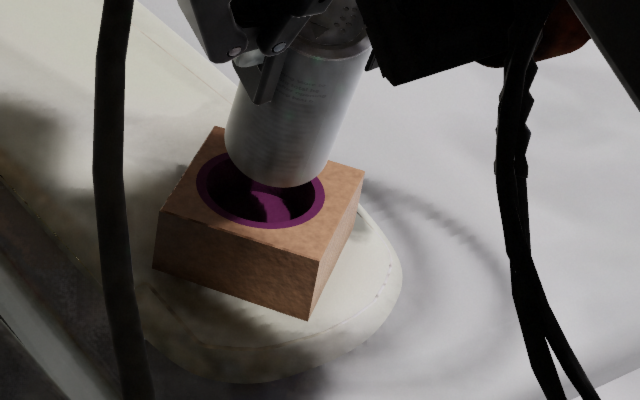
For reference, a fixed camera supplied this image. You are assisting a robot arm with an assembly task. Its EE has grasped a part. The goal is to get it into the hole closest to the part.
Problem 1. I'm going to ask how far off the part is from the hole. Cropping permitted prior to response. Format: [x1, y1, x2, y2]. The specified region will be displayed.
[80, 0, 430, 350]
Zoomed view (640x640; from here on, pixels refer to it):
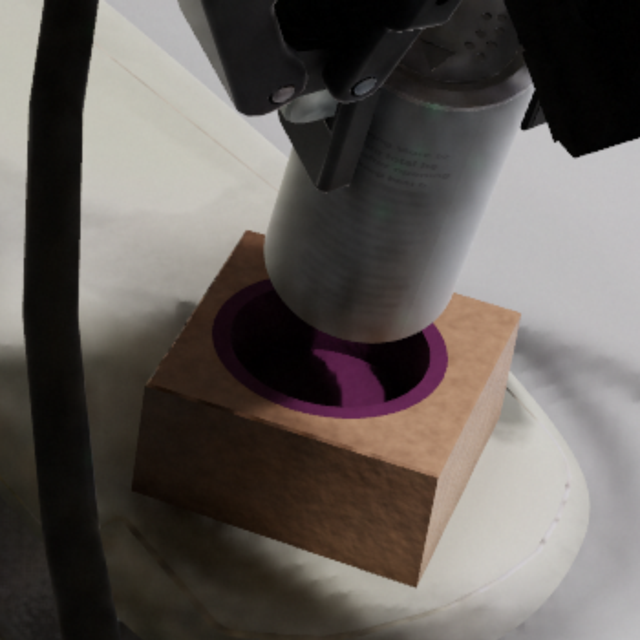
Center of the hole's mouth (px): [330, 344]
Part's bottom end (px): [360, 259]
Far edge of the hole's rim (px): [340, 286]
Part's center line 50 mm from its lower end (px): [407, 125]
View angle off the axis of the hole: 53.5°
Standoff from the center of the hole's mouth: 27.1 mm
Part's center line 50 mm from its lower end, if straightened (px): [395, 58]
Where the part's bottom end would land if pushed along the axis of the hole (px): [343, 361]

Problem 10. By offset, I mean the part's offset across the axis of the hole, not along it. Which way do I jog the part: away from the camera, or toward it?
away

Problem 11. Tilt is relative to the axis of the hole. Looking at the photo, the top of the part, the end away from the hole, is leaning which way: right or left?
right

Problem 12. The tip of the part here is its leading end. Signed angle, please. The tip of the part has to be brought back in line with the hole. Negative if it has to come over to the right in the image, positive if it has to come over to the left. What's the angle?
-5.2°

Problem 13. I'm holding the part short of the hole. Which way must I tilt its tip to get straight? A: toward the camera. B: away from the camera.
A

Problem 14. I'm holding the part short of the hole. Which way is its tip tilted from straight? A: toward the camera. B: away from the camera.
B
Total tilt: 21.9°
